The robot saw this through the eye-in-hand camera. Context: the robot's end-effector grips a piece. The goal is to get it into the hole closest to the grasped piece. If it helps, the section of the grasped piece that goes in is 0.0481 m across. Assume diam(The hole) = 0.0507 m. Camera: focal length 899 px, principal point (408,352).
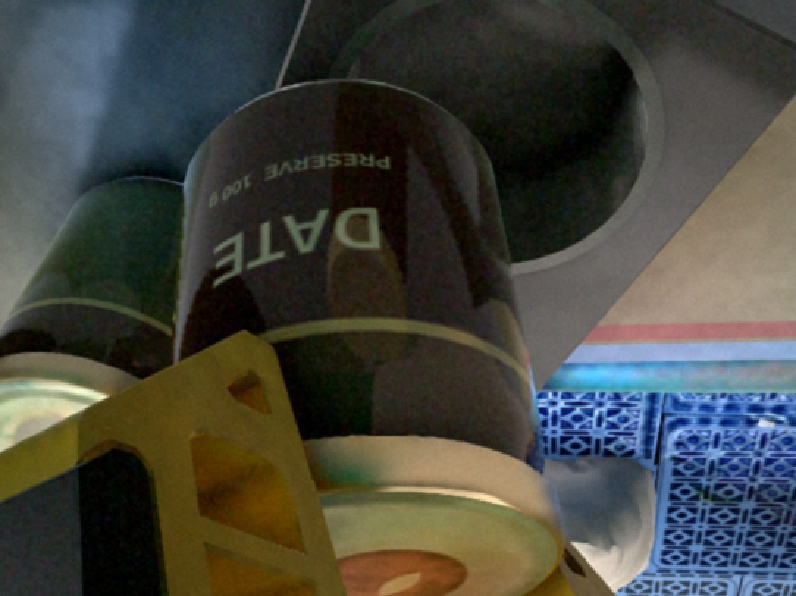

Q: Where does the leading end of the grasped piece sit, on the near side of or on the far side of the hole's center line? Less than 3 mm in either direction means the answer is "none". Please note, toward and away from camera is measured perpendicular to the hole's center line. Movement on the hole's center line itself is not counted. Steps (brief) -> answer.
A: Leading end at (341,190), hole at (487,146)
Gap along the axis ≈ 11.9 mm
Pushed straight in, it lands at (352,147)
Its miss has a component of 25.9 px to the far side
Scale that way ≈ 5.14 px/mm
Offset = 25.9 / 5.14 = 5.0 mm
=> far side
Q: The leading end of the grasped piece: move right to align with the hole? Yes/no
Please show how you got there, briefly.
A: Leading end at (341,190), hole at (487,146)
Gap along the axis ≈ 11.9 mm
Pushed straight in, it lands at (352,147)
Its miss has a component of 132.7 px left
Scale that way ≈ 6.05 px/mm
Offset = 132.7 / 6.05 = 21.9 mm
=> yes
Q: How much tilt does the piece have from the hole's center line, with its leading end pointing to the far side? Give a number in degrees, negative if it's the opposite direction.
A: -8
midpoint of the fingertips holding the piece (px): (368,432)
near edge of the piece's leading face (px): (356,72)
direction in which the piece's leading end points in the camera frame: [-0.08, -0.82, 0.56]
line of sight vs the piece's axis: 46 degrees
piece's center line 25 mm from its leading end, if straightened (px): (312,297)
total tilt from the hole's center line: 14 degrees
